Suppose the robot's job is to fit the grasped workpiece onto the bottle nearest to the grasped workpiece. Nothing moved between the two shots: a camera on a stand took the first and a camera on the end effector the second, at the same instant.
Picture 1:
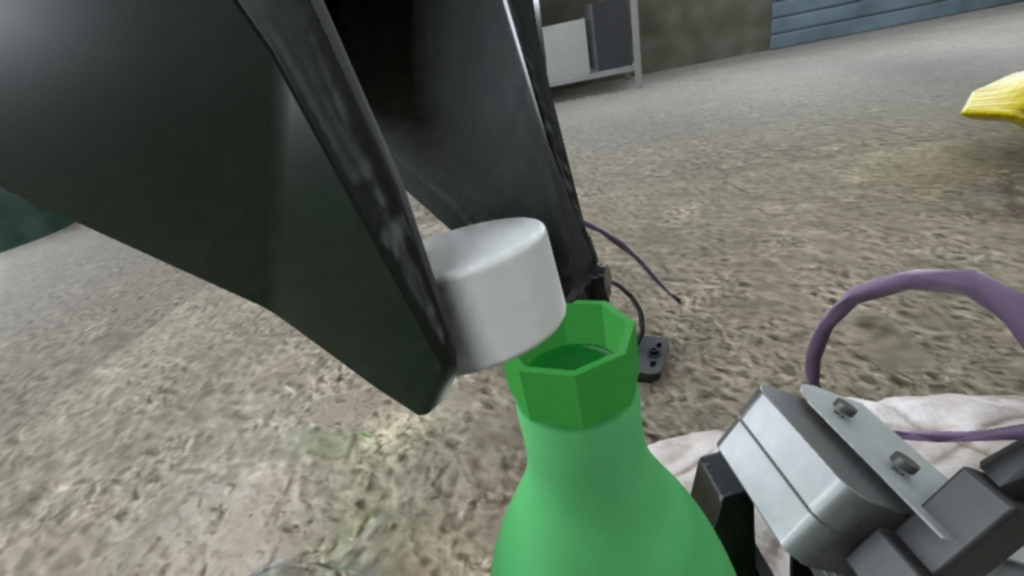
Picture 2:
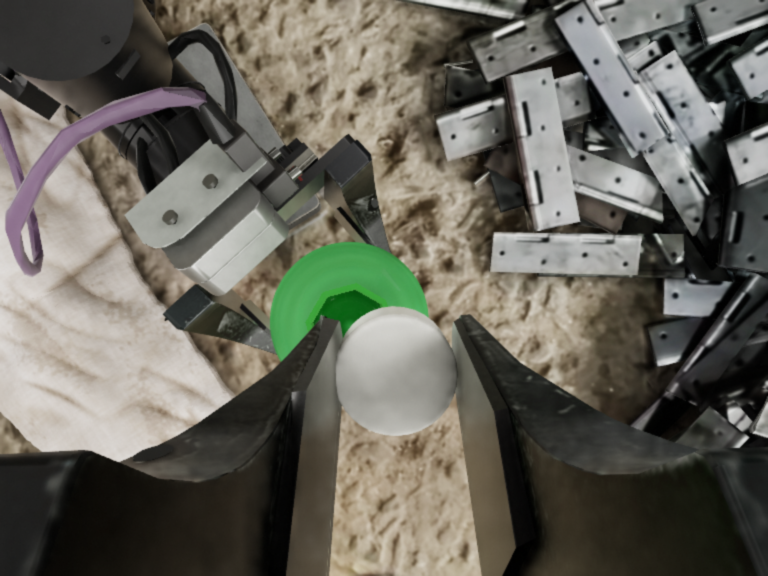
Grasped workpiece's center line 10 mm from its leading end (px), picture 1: (463, 276)
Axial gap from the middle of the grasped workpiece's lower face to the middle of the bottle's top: 5.9 mm
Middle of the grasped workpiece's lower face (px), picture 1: (480, 329)
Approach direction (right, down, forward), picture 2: [-0.06, 0.04, 1.00]
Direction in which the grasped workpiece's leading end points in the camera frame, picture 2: [-0.01, -0.10, 0.99]
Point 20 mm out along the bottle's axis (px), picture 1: (549, 229)
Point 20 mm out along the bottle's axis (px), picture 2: (350, 330)
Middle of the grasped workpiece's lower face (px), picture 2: (394, 361)
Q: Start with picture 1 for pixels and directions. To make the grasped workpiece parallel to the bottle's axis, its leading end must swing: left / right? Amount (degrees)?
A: 4° left
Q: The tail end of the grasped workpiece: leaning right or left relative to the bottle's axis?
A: Left
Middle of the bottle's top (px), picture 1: (566, 332)
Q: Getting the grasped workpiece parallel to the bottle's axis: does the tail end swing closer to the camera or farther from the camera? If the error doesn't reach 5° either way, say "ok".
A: Closer
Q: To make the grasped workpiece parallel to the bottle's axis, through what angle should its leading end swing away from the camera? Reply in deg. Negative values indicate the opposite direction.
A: 8
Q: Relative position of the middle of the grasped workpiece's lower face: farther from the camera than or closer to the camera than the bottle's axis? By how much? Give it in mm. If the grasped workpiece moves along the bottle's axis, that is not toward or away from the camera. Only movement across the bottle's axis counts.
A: 2.5 mm closer
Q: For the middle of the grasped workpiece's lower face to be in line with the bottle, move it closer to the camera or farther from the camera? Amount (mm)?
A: 2.5 mm farther
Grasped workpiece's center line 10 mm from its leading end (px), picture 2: (395, 371)
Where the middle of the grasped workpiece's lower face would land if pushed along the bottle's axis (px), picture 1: (488, 357)
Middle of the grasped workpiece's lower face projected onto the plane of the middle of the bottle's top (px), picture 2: (392, 359)
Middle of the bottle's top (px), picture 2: (350, 327)
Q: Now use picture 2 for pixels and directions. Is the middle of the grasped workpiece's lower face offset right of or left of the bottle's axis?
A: Right
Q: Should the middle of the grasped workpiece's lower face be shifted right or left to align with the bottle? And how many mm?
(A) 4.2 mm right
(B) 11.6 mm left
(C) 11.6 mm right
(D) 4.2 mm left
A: B
